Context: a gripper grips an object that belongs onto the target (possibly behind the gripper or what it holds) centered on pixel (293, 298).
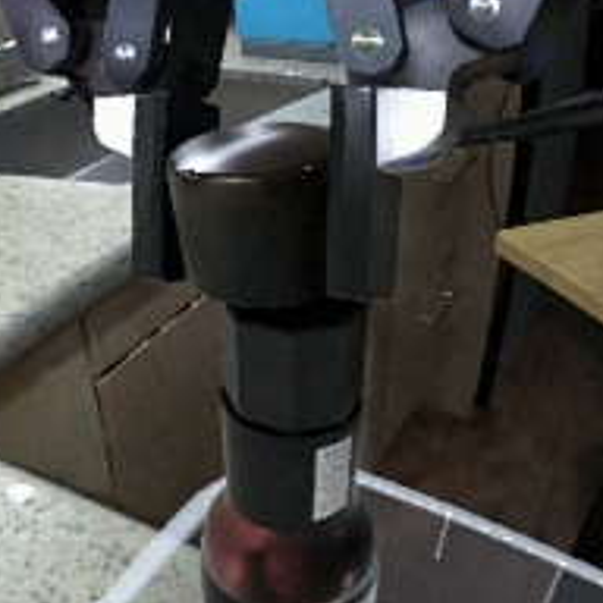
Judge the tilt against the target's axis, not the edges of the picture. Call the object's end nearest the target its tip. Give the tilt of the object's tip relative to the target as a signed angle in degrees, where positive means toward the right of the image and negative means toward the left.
+5.3°

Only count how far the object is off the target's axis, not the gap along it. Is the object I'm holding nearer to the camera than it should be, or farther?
It's farther than it should be.

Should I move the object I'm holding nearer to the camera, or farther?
I should move it nearer.

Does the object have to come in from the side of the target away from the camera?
Yes

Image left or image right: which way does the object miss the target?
Image left

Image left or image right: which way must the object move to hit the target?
Image right
